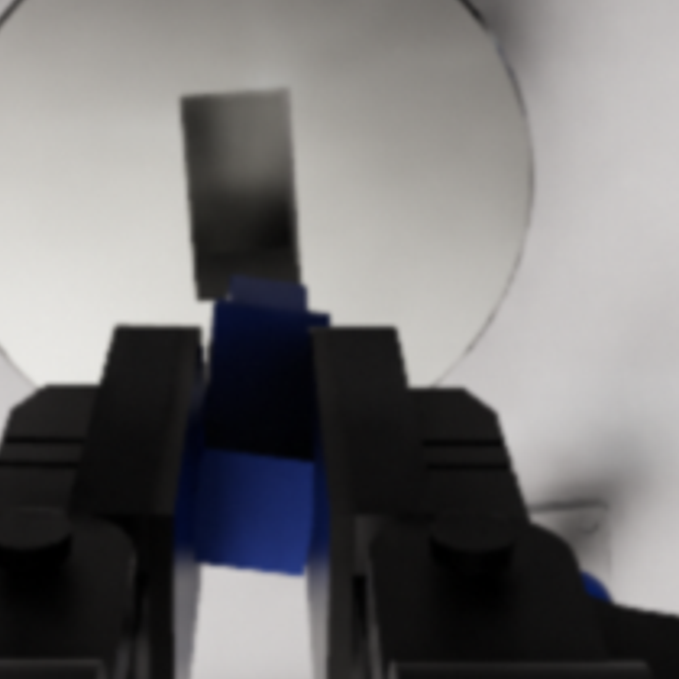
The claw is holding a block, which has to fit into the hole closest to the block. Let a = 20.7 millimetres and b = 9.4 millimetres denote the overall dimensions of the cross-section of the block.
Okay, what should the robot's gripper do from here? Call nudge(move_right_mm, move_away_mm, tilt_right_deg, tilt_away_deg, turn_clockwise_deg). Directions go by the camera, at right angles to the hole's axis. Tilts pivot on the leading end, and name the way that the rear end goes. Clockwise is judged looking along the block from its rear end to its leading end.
nudge(1.6, -3.8, 3, 2, -12)
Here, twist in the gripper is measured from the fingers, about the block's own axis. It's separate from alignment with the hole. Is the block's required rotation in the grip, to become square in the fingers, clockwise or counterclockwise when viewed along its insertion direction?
Counterclockwise
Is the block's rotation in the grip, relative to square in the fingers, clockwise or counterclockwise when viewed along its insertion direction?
Clockwise
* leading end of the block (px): (253, 376)
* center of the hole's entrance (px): (242, 196)
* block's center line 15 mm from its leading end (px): (253, 450)
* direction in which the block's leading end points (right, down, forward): [-0.04, -0.33, 0.94]
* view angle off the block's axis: 23°
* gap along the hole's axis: 34.8 mm
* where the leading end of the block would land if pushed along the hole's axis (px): (232, 234)
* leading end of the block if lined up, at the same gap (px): (265, 333)
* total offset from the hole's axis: 4.2 mm
